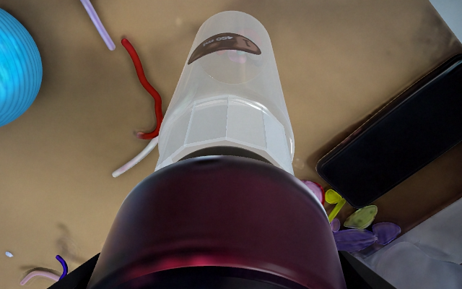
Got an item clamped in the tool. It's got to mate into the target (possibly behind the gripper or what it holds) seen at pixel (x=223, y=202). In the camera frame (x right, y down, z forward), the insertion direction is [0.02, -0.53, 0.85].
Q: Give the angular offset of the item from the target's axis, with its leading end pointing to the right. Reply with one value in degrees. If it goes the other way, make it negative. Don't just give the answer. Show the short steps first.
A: Leading end at (225, 194)
30 mm back along its center line: (221, 255)
If it were straight, that would be at (222, 255)
The difference has a component of 0.4 px to the left
At about 3.19 px/mm, that's 0.4 / 3.19 = 0.1 mm
Its tail end leans asin(0.1 / 30) = 0° that way
So: 0
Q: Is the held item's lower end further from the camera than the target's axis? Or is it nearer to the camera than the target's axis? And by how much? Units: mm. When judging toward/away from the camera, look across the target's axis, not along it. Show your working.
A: Leading end at (225, 194), target at (223, 202)
Gap along the axis ≈ 5.8 mm
Pushed straight in, it lands at (226, 184)
Its miss has a component of 17.3 px nearer to the camera
Scale that way ≈ 1.92 px/mm
Offset = 17.3 / 1.92 = 9.0 mm
So: 9.0 mm nearer
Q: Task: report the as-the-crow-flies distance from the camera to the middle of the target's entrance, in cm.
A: 15.0 cm
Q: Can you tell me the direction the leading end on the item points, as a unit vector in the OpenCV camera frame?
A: [0.02, -0.52, 0.85]
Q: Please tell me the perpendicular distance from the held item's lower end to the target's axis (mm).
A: 9.1
